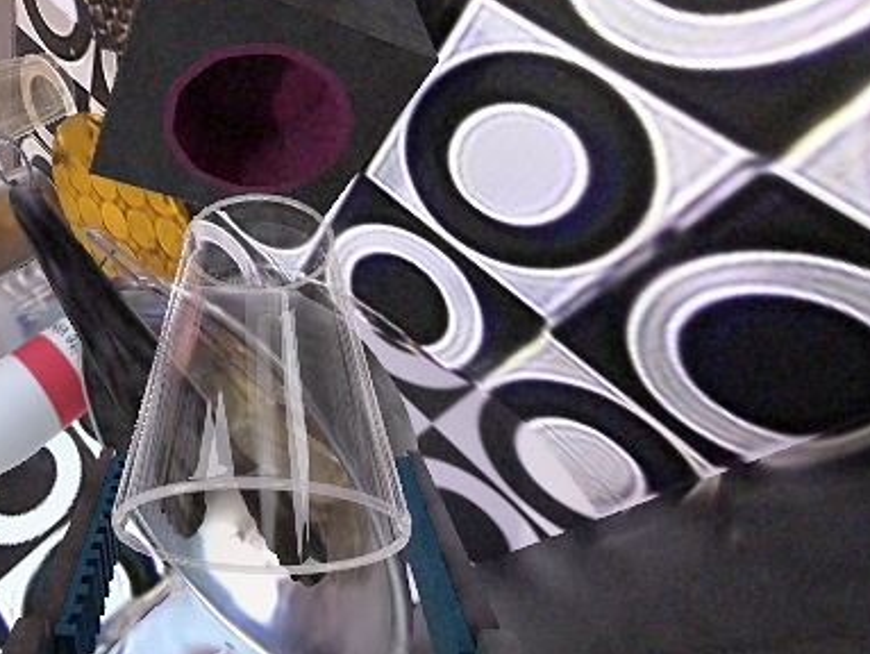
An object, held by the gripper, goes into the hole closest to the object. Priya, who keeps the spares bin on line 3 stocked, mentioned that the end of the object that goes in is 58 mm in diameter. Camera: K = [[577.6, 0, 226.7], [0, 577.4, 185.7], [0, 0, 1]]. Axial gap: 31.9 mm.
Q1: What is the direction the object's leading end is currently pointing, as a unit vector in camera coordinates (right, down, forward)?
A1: [0.04, -0.70, 0.71]
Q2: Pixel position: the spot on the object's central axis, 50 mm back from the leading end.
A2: (258, 382)
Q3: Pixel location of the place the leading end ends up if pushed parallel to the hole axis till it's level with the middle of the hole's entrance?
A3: (258, 182)
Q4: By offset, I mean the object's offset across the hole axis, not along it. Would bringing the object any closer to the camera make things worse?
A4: No
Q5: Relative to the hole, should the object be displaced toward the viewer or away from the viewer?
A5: Toward the viewer
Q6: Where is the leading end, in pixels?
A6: (258, 246)
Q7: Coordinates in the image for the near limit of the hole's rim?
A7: (256, 52)
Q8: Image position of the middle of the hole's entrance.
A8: (256, 126)
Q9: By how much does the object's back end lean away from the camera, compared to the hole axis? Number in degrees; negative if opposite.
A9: 0
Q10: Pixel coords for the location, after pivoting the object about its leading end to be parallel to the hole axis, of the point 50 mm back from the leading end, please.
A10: (258, 382)
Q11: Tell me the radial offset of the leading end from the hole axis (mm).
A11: 26.8 mm
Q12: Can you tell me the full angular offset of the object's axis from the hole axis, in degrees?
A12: 0 degrees
